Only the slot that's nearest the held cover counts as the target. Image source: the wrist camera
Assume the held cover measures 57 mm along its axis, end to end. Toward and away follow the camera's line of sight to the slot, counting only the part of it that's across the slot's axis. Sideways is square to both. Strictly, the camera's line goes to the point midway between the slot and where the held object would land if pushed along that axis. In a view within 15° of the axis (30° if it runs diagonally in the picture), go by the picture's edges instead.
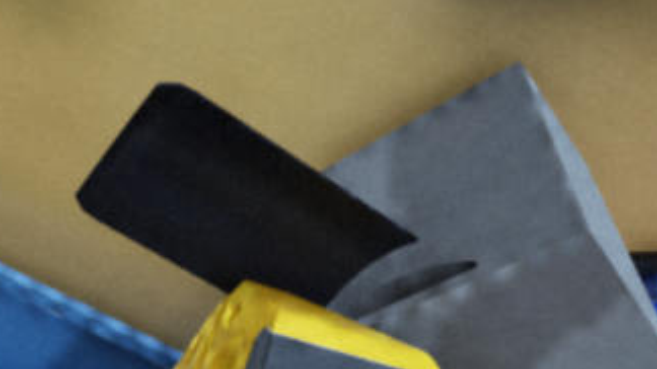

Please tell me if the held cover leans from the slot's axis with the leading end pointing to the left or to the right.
right
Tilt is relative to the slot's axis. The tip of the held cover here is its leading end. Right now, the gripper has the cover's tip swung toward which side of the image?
Right
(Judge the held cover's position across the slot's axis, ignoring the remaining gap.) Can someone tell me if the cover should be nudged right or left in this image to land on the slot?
It should be nudged right.
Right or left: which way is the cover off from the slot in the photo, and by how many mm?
Left, 5 mm
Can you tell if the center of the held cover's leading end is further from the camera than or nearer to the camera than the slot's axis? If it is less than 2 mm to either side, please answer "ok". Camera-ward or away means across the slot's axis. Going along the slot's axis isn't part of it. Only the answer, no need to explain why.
further
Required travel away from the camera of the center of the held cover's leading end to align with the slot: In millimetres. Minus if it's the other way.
-3
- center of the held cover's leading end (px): (358, 281)
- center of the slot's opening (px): (396, 290)
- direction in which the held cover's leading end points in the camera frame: [0.79, 0.55, 0.28]
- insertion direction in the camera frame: [0.58, 0.76, 0.29]
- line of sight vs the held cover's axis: 63 deg
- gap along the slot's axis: 6 mm
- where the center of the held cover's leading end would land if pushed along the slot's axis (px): (373, 299)
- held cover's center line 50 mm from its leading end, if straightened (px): (204, 99)
